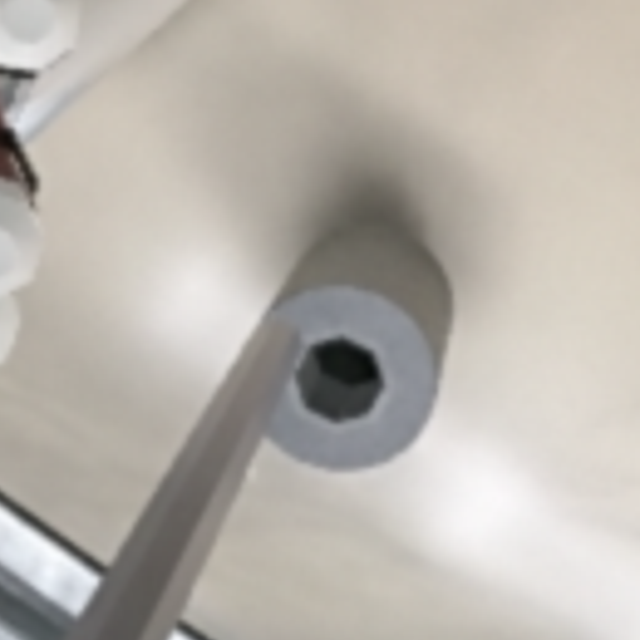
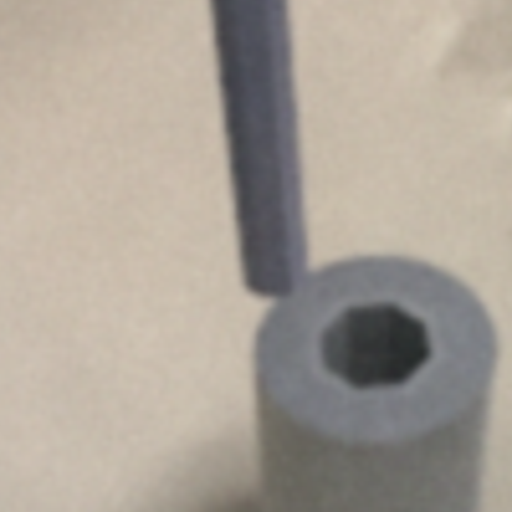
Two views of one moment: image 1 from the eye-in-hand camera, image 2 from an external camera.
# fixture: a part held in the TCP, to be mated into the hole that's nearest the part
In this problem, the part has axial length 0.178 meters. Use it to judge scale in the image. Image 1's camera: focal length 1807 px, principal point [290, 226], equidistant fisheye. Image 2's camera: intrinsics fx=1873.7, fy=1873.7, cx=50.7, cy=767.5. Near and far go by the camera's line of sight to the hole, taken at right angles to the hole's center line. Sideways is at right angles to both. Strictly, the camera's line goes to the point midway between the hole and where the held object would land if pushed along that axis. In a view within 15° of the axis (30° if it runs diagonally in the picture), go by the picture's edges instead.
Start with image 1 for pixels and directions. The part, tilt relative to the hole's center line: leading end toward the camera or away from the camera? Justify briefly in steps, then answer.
Leading end at [276, 343]
50 mm back along its center line: [220, 449]
If it were straight, that would be at [202, 474]
The difference has a component of 29.7 px toward the camera
At about 9.22 px/mm, that's 29.7 / 9.22 = 3.2 mm
Its back end leans asin(3.2 / 50) = 4° that way, so its leading end points away from the camera
So: Away

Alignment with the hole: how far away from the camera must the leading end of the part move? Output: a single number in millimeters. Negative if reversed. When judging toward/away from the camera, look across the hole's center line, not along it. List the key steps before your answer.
Image 1: leading end at [276, 343], hole at [339, 380]
Image 2: leading end at [275, 278], hole at [374, 345]
Let g be the gap along the axis, d the offset away from image 1's camera, and s the offset to the right in image 1
s ≈ -9.5 mm
In image 1 it looks -1.3 mm out along the axis: 0.31 g + 0.95 d + 0.06 s = -1.3
In image 2 it looks 6.8 mm out along the axis: 0.65 g - 0.44 d + 0.63 s = 6.8
Solving: g = 15.7 mm, d = -5.9 mm
So: +5.9

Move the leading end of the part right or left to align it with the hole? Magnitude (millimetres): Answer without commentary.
Right, 9.5 mm
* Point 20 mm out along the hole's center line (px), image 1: [320, 425]
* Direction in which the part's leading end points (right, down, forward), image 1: [0.11, -0.15, 0.98]
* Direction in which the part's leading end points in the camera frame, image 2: [0.17, 0.51, 0.84]
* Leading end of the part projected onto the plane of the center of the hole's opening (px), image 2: [279, 377]
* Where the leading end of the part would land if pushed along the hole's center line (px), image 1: [294, 312]
